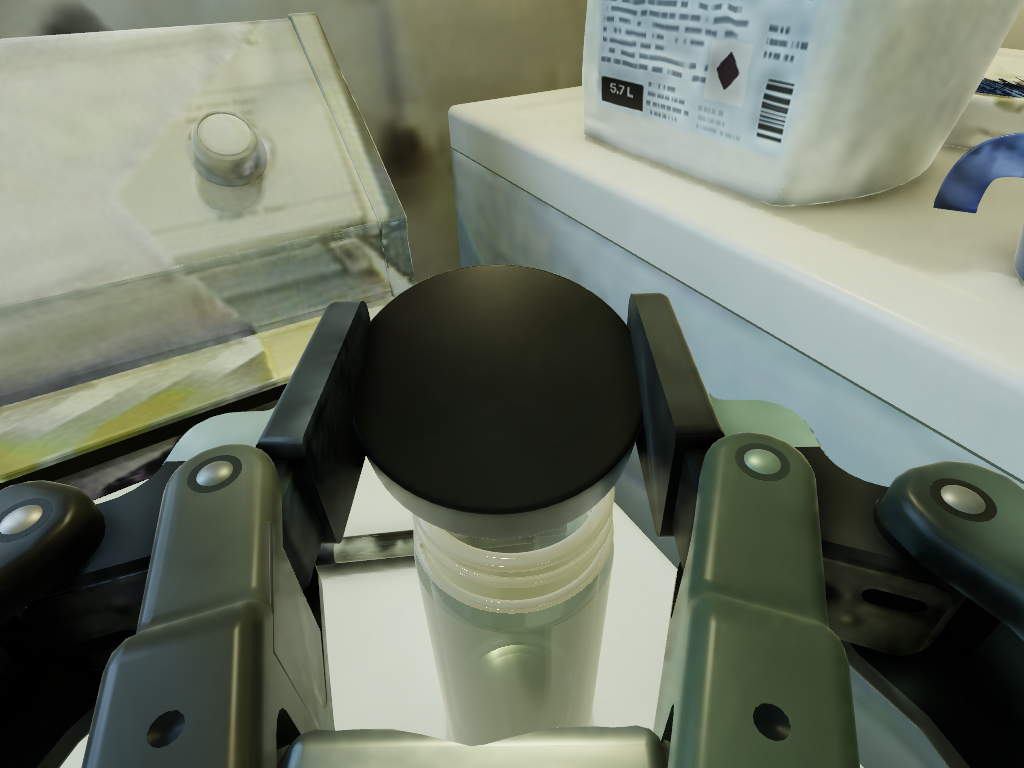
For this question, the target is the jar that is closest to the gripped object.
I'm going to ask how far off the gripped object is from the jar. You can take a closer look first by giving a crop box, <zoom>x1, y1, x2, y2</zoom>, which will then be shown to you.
<zoom>300, 230, 720, 650</zoom>
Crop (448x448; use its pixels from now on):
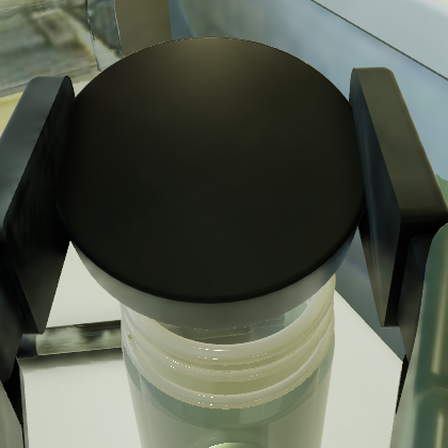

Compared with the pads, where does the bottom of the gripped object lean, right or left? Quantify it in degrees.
Left, 1°

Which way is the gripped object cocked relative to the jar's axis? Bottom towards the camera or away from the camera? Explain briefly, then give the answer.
If it were straight, the gripped object would be seen about 50° from end-on
It's seen about 30° from end-on
Its tail end leans 50 - 30 = 20° towards the camera, so its bottom points away from the camera
Final answer: Away

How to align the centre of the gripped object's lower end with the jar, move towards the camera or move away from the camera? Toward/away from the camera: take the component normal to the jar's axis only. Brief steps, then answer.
Bottom at [211, 190], jar at [226, 265]
Gap along the axis ≈ 22.1 mm
Pushed straight on, it lands at [216, 275]
Its miss has a component of 9.5 px towards the camera
Scale that way ≈ 3.71 px/mm
Offset = 9.5 / 3.71 = 2.6 mm
Final answer: Away

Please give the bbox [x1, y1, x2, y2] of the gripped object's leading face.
[66, 81, 358, 330]

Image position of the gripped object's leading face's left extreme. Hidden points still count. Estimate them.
[66, 197]

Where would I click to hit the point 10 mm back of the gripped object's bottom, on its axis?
[209, 160]

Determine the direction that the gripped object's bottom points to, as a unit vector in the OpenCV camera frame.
[0.01, 0.54, 0.84]

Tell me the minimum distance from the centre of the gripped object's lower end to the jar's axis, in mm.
3.3 mm
